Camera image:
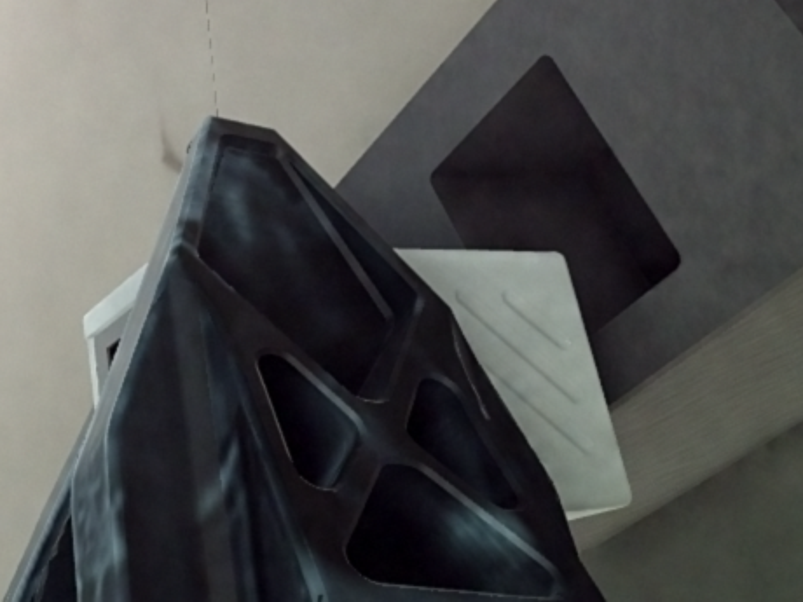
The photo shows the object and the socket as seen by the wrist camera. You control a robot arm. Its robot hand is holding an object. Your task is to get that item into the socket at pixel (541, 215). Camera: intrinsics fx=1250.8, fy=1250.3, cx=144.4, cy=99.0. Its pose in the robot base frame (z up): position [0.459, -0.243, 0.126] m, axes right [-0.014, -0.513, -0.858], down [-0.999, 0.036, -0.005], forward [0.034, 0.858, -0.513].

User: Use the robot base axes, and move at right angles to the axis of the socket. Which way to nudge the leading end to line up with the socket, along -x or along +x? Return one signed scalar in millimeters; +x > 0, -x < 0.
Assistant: +14.4
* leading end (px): (531, 397)
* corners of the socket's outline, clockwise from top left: (546, 50), (685, 262), (536, 378), (427, 177)
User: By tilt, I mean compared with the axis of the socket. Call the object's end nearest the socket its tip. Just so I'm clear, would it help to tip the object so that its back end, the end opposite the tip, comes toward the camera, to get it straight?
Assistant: Yes
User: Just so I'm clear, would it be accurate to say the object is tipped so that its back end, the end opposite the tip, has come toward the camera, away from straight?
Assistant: No
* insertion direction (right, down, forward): [0.86, 0.01, 0.51]
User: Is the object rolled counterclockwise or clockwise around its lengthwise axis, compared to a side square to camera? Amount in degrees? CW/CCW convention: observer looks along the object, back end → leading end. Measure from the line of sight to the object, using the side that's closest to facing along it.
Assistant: counterclockwise, 12.1°
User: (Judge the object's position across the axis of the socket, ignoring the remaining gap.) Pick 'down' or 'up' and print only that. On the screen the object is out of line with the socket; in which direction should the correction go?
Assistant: up
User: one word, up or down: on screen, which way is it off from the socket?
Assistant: down
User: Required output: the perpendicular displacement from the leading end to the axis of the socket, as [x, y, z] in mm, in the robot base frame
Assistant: [14.4, 2.0, 0.0]
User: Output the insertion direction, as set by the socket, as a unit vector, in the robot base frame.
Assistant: [0.00, 0.00, -1.00]
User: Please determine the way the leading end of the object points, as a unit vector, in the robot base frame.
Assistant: [-0.06, -0.11, -0.99]
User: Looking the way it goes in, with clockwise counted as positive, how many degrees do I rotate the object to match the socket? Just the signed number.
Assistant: -13.2
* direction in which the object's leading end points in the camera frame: [0.91, 0.06, 0.41]
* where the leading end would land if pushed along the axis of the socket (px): (565, 392)
